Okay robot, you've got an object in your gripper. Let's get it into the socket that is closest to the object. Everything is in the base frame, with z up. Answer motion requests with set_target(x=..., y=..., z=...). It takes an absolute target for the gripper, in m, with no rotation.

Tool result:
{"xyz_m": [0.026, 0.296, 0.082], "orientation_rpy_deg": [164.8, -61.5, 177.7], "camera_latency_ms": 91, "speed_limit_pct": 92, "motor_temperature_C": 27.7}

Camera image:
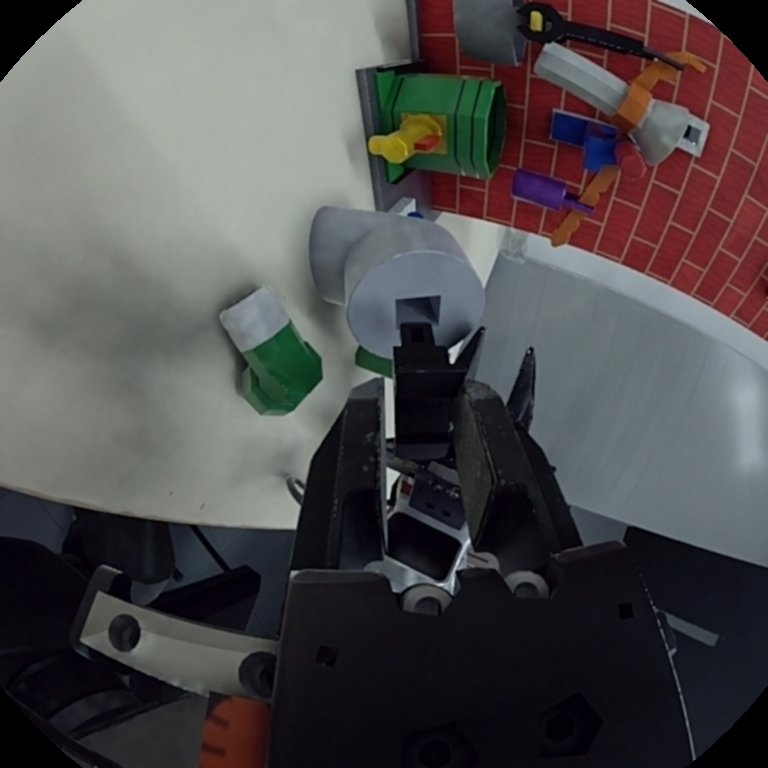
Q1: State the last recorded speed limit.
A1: 92%

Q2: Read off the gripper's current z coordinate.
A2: 0.082 m
